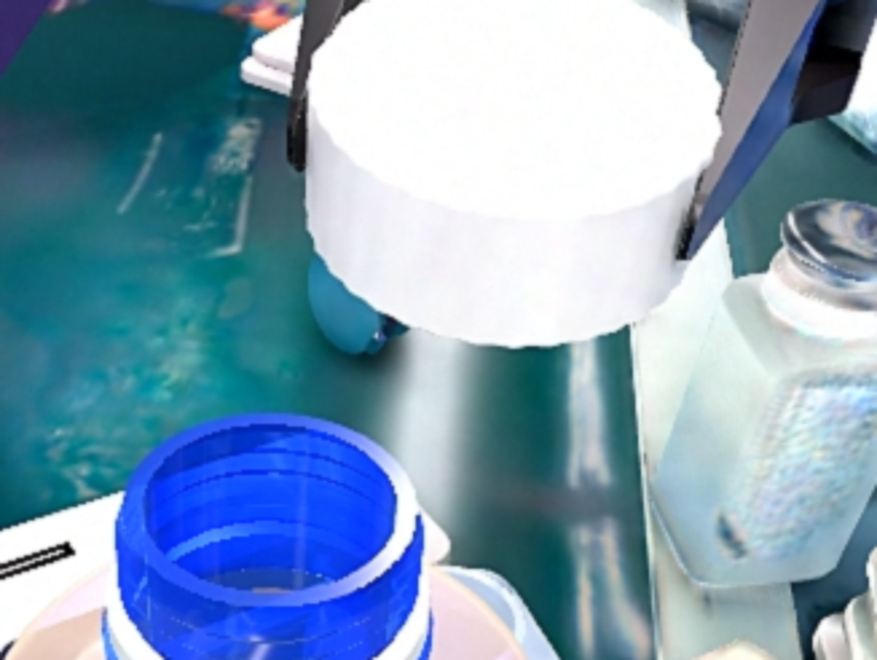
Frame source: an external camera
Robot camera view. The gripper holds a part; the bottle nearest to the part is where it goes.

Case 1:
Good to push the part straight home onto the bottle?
No. Swing the part's upper end 8.4° away from the camera, pivoting on its lower end. Move the part 2.01 cm left and 1.02 cm toward the camera. Then push it straight on.
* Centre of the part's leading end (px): (500, 215)
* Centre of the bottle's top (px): (271, 502)
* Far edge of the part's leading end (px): (500, 103)
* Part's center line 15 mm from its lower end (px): (518, 77)
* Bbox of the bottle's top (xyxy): [121, 412, 417, 606]
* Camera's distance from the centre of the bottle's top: 14.9 cm
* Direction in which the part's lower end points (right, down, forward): [-0.05, 0.66, 0.75]
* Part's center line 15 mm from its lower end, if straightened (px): (520, 65)
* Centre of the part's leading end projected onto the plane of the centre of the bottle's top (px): (467, 455)
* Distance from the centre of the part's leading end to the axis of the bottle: 2.26 cm
